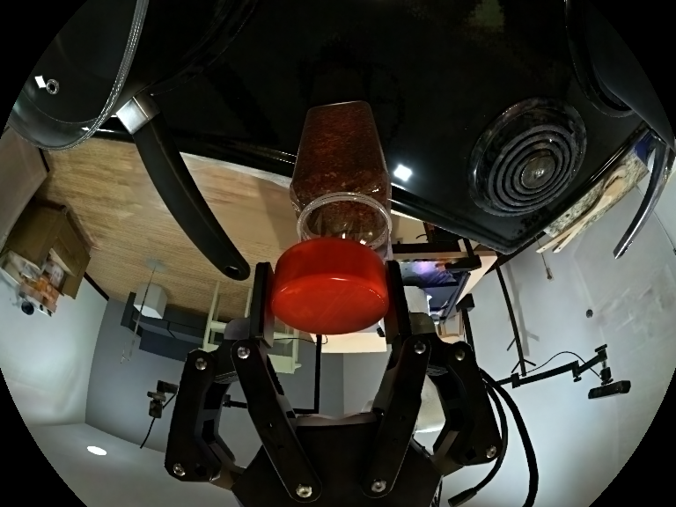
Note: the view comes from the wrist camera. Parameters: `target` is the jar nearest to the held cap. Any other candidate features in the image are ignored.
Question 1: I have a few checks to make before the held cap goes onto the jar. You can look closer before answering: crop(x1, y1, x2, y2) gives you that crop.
crop(210, 130, 470, 390)
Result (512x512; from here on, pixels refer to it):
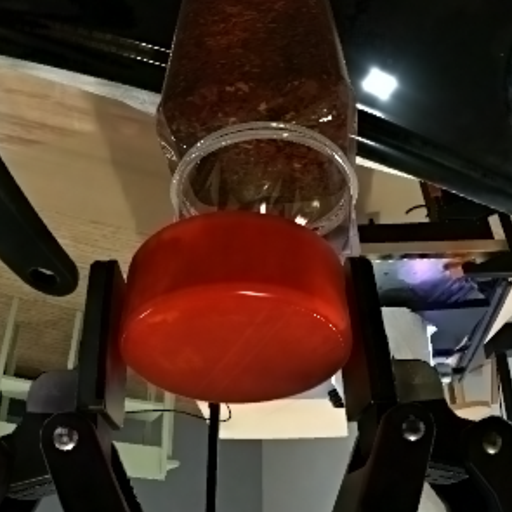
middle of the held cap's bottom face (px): (235, 287)
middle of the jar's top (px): (265, 260)
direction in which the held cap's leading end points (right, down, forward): [-0.02, -0.74, 0.67]
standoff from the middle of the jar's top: 7 mm
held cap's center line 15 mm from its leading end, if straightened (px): (234, 340)
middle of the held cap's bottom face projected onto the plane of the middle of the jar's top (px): (235, 263)
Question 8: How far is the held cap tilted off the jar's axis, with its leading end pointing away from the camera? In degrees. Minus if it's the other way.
8.5
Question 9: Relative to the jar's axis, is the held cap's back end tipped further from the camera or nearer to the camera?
nearer
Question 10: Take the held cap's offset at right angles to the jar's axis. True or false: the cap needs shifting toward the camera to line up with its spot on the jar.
True
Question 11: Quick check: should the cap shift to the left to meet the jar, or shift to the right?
It should shift to the right.
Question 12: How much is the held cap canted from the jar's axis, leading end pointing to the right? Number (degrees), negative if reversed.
-0.8
